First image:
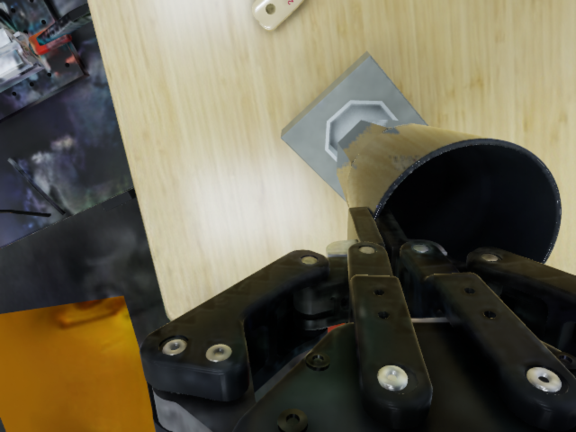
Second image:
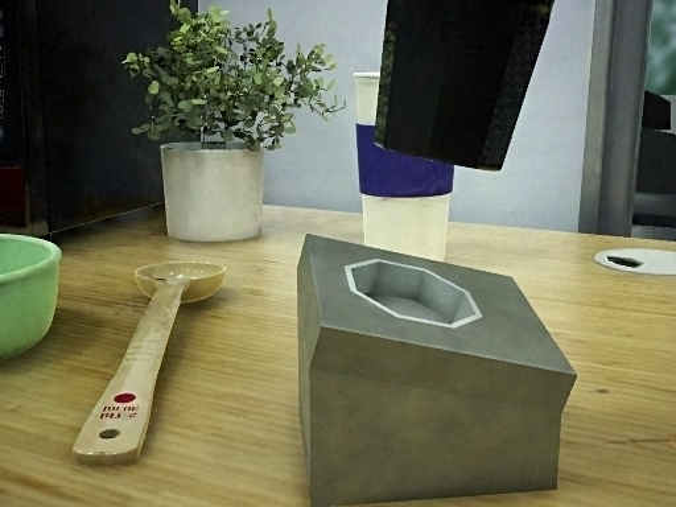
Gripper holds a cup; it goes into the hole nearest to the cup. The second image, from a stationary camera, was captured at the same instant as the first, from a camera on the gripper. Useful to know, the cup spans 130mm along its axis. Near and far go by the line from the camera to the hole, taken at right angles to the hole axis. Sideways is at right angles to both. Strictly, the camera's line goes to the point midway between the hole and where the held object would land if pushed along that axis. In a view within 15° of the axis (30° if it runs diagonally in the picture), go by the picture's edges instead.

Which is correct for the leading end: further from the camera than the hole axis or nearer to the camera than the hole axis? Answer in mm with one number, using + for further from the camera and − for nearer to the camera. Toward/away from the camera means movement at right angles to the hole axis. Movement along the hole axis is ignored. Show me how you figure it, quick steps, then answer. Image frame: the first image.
The first image: leading end at [372, 156], hole at [362, 136]
The second image: leading end at [435, 158], hole at [412, 291]
Let g be the gap along the axis, d the offset away from the first image's camera, and s the offset to the right in the first image
s ≈ 2.4 mm
In the first image it looks 15.1 mm out along the axis: 0.38 g + 0.92 d - 0.01 s = 15.1
In the second image it looks 55.4 mm out along the axis: 0.93 g - 0.02 d + 0.37 s = 55.4
Solving: g = 58.4 mm, d = -7.7 mm
Answer: -7.7
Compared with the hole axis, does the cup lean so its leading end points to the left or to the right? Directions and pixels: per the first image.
Left
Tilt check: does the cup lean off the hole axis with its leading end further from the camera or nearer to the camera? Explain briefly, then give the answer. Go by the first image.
Leading end at [372, 156]
50 mm back along its center line: [397, 178]
If it were straight, that would be at [385, 192]
The difference has a component of 7.7 px nearer to the camera
At about 1.51 px/mm, that's 7.7 / 1.51 = 5.1 mm
Its back end leans asin(5.1 / 50) = 6° that way, so its leading end points further from the camera
Answer: Further
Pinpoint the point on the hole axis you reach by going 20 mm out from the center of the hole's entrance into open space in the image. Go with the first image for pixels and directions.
[365, 146]
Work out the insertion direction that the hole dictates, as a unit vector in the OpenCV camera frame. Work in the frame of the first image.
[0.03, -0.53, 0.85]
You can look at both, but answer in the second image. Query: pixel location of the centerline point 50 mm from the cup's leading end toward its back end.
[462, 36]
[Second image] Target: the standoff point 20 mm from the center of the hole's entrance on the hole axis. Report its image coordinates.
[425, 249]
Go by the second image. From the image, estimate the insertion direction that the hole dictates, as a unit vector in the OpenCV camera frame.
[-0.26, 0.90, 0.36]
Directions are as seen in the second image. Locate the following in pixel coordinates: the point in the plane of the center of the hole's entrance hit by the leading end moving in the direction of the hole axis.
[396, 283]
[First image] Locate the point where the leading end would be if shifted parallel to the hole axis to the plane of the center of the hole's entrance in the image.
[361, 127]
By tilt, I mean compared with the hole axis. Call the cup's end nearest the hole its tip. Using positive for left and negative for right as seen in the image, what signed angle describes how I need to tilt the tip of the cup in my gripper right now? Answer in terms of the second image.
5°
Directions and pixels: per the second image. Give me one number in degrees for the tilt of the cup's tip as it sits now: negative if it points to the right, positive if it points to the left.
-5°
